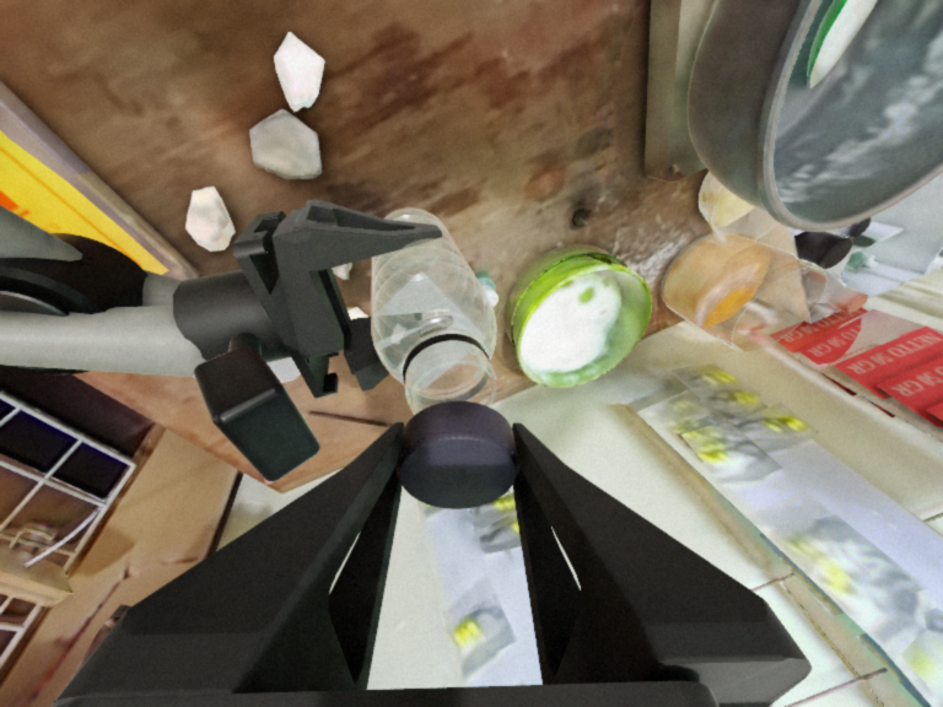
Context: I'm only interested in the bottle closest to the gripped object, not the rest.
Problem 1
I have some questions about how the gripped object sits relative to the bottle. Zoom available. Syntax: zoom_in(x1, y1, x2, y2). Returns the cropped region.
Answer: zoom_in(380, 310, 570, 500)
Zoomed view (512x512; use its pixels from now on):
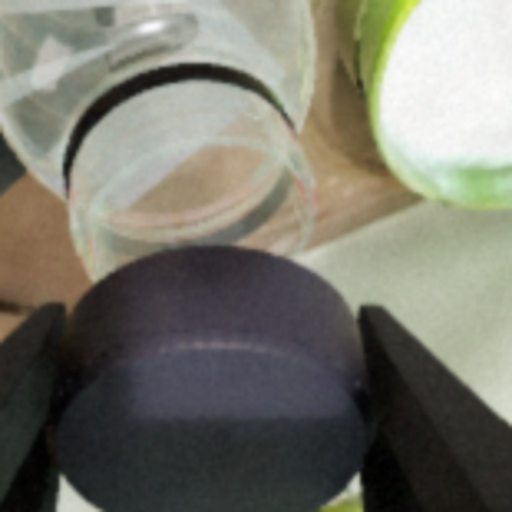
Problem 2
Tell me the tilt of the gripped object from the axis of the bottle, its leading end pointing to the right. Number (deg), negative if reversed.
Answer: 11
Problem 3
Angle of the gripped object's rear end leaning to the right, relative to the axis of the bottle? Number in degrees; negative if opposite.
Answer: -11
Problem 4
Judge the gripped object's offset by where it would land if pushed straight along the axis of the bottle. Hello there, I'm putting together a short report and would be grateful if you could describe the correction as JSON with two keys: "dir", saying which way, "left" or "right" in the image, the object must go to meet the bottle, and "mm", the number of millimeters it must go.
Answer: {"dir": "right", "mm": 3}
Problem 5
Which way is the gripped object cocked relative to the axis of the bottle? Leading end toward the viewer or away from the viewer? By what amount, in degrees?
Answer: 5° away
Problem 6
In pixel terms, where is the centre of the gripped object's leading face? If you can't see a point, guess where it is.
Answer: (212, 355)
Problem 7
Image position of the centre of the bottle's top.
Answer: (201, 232)
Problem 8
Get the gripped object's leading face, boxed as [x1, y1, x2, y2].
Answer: [60, 245, 361, 446]
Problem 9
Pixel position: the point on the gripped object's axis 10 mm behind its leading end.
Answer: (212, 422)
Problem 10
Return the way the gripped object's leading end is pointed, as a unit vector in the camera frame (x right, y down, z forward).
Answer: [-0.03, -0.57, 0.82]
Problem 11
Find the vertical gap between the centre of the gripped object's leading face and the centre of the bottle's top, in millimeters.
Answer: 23
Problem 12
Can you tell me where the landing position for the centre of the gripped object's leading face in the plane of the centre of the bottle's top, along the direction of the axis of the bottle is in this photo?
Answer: (181, 233)
